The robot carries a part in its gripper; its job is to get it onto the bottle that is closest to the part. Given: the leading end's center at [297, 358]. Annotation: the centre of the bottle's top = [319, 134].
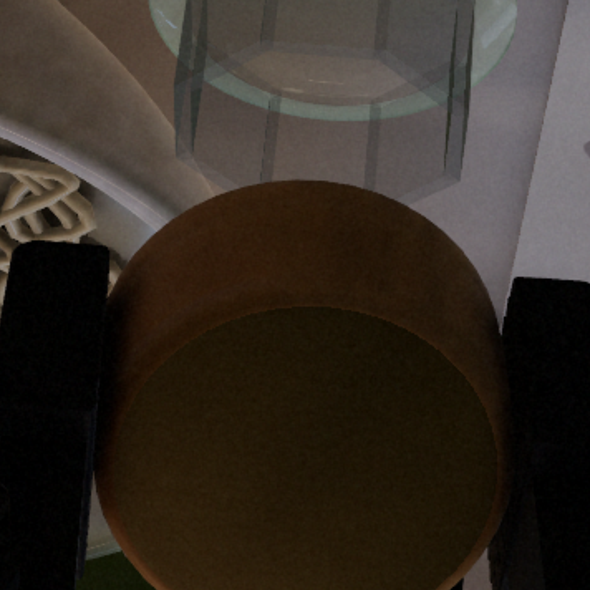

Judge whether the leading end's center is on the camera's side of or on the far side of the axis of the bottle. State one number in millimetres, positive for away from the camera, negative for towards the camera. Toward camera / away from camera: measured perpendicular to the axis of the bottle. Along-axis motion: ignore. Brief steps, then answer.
Leading end at [297, 358], bottle at [319, 134]
Gap along the axis ≈ 21.4 mm
Pushed straight on, it lands at [319, 137]
Its miss has a component of 2.4 px away from the camera
Scale that way ≈ 7.08 px/mm
Offset = 2.4 / 7.08 = 0.3 mm
Final answer: 0.3

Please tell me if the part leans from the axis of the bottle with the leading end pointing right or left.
Left

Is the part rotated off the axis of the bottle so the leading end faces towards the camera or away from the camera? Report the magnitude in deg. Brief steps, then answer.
If it were straight, the part would be seen about 59° from end-on
It's seen about 30° from end-on
Its back end leans 59 - 30 = 29° towards the camera, so its leading end points away from the camera
Final answer: Away, 29°
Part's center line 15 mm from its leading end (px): [305, 465]
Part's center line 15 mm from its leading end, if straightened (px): [280, 534]
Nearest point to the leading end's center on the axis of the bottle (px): [297, 356]
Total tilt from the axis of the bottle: 29°
